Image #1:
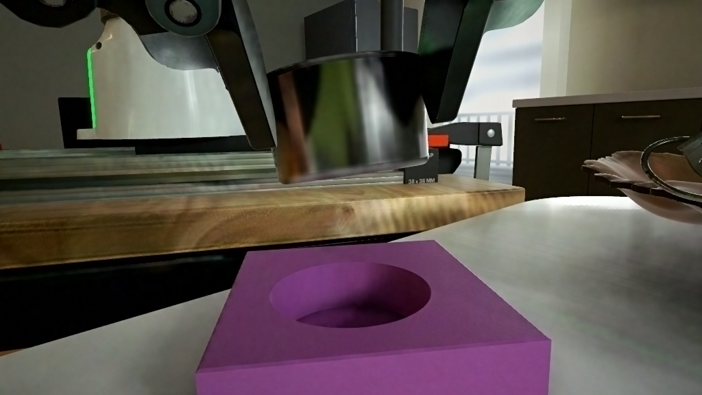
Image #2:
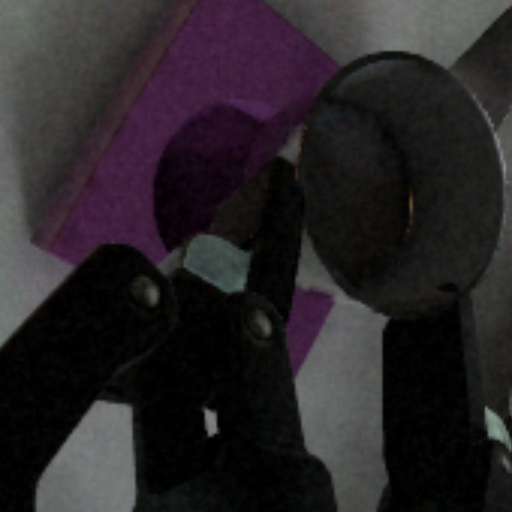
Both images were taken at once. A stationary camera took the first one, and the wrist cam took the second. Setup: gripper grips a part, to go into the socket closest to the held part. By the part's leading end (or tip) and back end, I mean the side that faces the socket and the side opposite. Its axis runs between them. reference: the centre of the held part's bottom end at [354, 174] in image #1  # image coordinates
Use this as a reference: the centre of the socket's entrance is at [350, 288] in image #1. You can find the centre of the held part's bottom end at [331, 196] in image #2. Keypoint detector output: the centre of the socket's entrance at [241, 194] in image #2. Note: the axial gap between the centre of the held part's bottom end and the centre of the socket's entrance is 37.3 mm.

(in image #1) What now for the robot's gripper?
Tilt the part's back end 7° to the right and 6° toward the viewer, pivoting on its leading end. Shift the part 2 mm to the left and 4 mm toward the viewer. Then guide it straight in.
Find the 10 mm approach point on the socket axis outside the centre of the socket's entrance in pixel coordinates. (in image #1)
[349, 259]
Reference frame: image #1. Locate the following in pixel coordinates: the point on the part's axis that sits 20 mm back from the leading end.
[345, 112]
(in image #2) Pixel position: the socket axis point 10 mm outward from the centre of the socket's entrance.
[258, 197]
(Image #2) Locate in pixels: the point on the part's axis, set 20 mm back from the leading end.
[382, 188]
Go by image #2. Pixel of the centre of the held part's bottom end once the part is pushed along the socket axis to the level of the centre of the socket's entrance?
[254, 188]
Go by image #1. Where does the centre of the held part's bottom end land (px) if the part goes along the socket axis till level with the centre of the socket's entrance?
[357, 283]
